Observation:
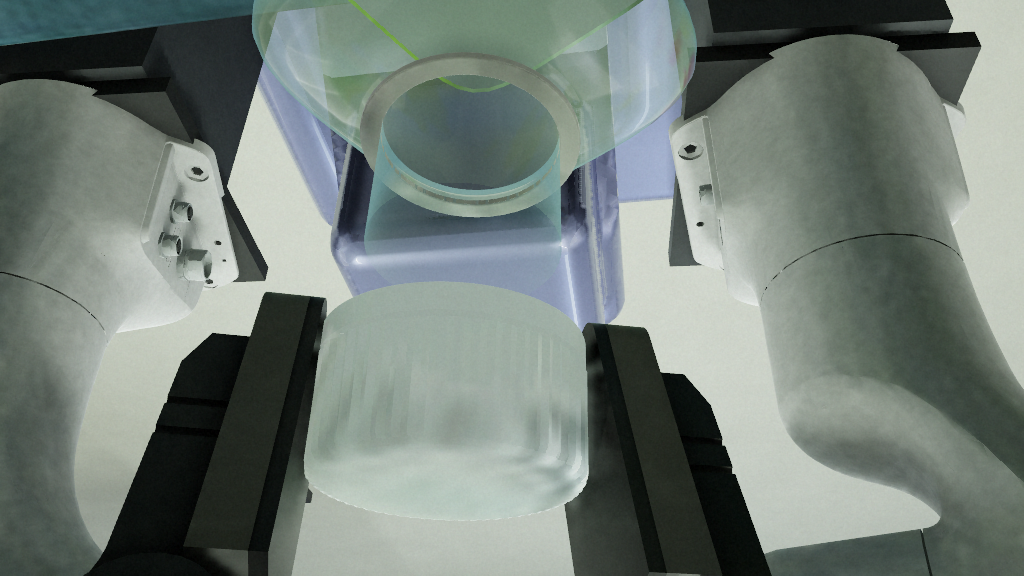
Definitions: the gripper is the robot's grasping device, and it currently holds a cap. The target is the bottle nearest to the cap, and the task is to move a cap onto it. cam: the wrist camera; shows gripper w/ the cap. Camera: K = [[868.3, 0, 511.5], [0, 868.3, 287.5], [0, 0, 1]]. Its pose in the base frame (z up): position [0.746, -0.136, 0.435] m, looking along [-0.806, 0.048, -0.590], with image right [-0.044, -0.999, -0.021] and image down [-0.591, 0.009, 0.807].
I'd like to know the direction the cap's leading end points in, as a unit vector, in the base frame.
[0.12, -0.01, -0.99]

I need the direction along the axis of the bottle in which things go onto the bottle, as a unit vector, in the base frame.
[0.00, 0.00, -1.00]

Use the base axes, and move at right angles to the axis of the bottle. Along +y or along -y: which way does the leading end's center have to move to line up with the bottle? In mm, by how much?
0.3 mm -y

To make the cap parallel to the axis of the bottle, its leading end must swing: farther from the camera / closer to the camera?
farther

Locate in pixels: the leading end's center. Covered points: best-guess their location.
(453, 345)

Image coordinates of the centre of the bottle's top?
(470, 146)

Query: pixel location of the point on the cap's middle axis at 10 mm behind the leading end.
(449, 423)

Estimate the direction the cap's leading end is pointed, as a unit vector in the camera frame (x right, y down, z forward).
[0.02, -0.87, 0.49]

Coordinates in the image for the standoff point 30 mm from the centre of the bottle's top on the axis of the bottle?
(458, 317)

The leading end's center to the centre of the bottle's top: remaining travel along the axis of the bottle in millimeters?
34.2 mm

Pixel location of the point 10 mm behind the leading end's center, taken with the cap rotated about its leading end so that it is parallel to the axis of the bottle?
(448, 419)

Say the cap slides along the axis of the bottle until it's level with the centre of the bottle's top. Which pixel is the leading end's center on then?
(468, 146)
